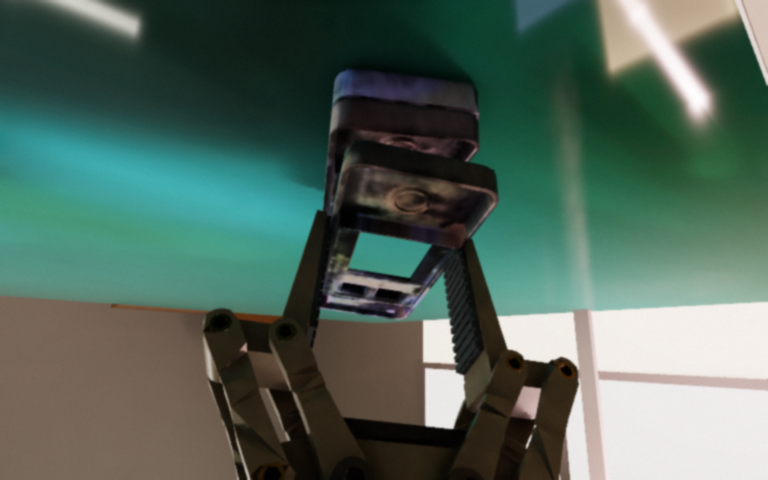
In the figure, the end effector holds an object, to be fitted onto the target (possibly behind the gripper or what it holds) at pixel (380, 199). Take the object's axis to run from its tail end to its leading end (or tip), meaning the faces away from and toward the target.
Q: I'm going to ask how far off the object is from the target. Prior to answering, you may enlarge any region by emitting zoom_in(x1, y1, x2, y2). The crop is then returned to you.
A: zoom_in(260, 40, 570, 350)
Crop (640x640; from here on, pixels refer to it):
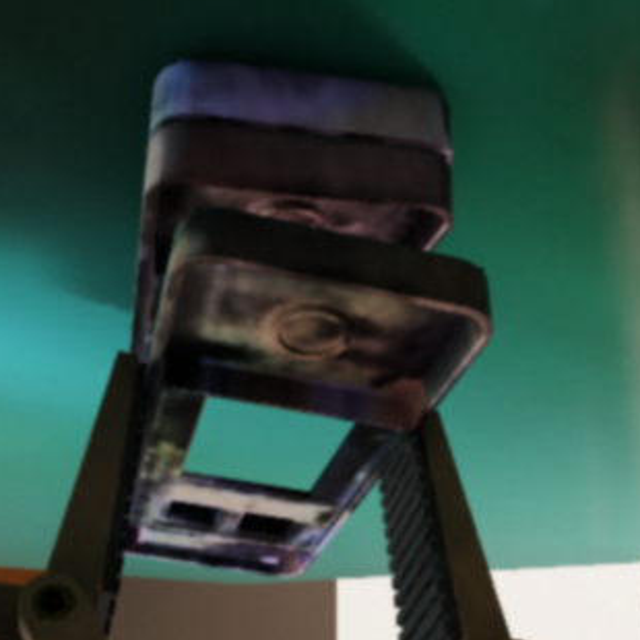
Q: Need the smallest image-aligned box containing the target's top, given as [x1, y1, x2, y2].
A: [125, 176, 470, 405]
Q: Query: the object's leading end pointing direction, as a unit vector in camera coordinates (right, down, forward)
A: [0.06, -0.85, 0.53]
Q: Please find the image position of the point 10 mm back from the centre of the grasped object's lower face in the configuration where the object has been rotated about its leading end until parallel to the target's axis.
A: [258, 462]
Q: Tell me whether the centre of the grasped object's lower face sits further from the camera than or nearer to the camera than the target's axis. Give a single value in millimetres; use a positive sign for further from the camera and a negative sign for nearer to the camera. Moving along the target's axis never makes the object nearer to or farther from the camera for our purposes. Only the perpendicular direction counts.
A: -4
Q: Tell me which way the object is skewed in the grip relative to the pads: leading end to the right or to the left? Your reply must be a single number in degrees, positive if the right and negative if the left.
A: 0
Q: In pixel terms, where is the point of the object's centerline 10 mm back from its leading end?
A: [256, 458]
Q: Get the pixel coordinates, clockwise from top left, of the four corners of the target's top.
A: [144, 176], [470, 211], [302, 405], [125, 394]
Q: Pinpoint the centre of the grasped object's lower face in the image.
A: [259, 420]
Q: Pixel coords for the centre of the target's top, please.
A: [249, 328]
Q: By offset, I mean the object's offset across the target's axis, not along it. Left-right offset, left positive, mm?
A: -3 mm
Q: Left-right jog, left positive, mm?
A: 3 mm
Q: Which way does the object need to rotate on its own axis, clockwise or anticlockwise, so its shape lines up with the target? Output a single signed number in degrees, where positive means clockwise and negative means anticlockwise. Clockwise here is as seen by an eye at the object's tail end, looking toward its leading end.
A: -2
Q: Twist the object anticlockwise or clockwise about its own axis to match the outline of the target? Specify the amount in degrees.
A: anticlockwise, 2°
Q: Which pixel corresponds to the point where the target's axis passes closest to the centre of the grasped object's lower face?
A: [247, 424]
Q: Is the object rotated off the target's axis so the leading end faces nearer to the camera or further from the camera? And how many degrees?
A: further, 17°
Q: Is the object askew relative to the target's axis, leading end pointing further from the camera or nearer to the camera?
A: further
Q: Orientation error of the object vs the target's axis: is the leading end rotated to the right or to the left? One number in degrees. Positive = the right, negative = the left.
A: 3
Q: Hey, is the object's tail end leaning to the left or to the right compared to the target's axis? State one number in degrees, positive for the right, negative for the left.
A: -3
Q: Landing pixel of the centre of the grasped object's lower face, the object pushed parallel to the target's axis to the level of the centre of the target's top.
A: [261, 322]
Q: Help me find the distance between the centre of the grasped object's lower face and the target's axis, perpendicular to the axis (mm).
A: 5 mm
